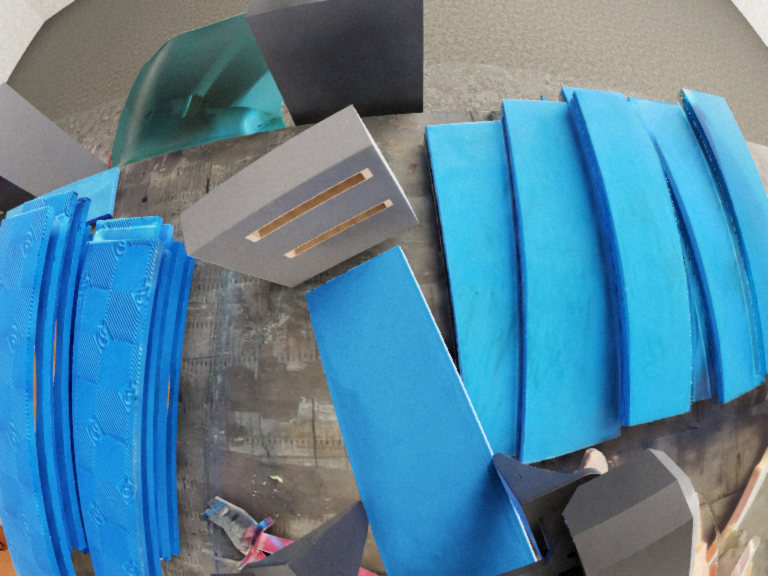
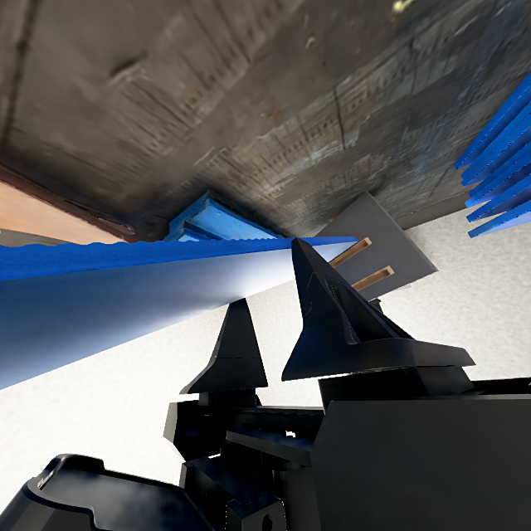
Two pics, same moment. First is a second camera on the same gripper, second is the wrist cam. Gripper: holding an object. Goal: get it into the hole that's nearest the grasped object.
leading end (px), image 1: (352, 270)
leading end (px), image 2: (333, 254)
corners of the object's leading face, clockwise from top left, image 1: (304, 291), (398, 244), (402, 249), (310, 294)

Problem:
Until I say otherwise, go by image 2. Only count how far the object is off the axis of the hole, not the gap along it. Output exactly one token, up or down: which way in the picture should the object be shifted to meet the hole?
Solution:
down

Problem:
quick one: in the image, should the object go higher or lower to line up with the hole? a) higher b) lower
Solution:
b
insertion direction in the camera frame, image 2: [0.75, 0.01, 0.66]
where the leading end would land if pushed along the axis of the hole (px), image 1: (336, 231)

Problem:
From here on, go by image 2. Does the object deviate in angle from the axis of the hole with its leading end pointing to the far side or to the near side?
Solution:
far side

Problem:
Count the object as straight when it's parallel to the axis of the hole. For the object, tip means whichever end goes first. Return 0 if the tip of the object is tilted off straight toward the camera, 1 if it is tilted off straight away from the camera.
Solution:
1

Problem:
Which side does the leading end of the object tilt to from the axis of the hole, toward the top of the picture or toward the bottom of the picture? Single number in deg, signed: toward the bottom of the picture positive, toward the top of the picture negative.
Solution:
-8

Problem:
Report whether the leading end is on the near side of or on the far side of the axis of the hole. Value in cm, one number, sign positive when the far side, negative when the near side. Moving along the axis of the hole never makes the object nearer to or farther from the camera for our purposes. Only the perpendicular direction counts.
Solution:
0.03
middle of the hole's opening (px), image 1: (337, 229)
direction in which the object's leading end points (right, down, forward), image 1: [-0.32, -0.85, 0.41]
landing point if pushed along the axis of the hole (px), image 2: (343, 255)
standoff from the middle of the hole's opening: 2.92 cm
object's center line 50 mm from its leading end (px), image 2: (316, 259)
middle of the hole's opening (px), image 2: (343, 257)
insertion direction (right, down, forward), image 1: [-0.38, -0.90, 0.24]
